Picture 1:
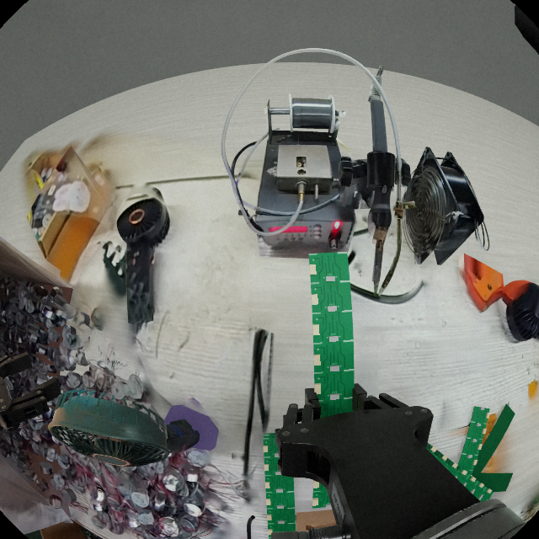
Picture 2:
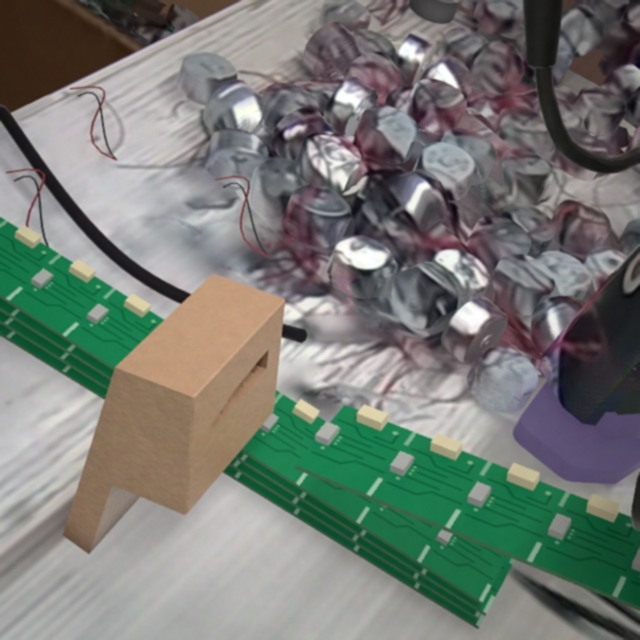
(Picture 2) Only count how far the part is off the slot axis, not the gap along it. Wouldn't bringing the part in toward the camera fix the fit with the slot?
No

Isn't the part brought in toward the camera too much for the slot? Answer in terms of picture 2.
Yes

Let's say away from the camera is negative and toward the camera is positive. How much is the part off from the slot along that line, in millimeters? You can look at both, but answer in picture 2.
+2.5 mm

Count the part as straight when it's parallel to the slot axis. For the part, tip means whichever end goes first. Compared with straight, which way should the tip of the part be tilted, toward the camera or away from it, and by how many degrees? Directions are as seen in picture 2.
Toward the camera, 2°

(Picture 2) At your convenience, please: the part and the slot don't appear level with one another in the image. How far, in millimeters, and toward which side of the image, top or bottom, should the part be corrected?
Toward the top, 3.3 mm
